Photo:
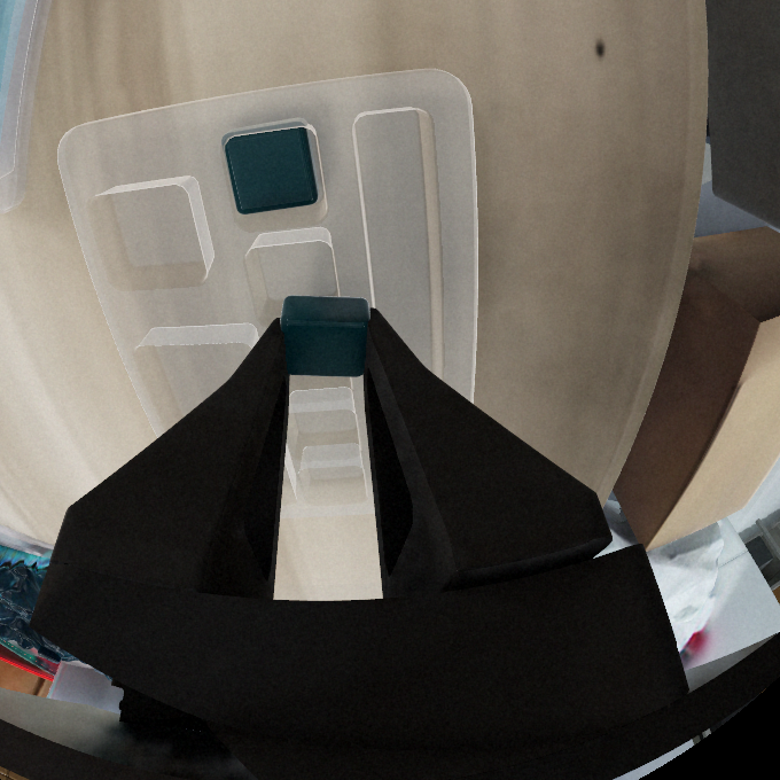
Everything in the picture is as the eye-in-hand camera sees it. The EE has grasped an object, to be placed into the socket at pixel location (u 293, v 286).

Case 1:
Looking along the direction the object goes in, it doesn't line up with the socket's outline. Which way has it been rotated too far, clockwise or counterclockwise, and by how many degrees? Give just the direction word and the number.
clockwise 9
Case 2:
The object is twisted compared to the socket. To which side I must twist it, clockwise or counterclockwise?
Counterclockwise
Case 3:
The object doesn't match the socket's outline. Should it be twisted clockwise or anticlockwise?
anticlockwise
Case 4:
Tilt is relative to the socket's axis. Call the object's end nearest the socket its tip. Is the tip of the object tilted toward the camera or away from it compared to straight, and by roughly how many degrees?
Toward the camera, 10°
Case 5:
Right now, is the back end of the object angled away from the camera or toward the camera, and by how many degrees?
Away from the camera, 10 degrees
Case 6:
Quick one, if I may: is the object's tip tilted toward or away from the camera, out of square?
Toward
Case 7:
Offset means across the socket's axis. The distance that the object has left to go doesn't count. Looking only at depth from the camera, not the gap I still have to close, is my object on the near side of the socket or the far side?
It's on the far side.
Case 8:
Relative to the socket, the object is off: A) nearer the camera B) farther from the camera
B
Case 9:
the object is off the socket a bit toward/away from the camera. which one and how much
away, 7.7 mm
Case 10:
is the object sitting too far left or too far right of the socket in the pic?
too far right
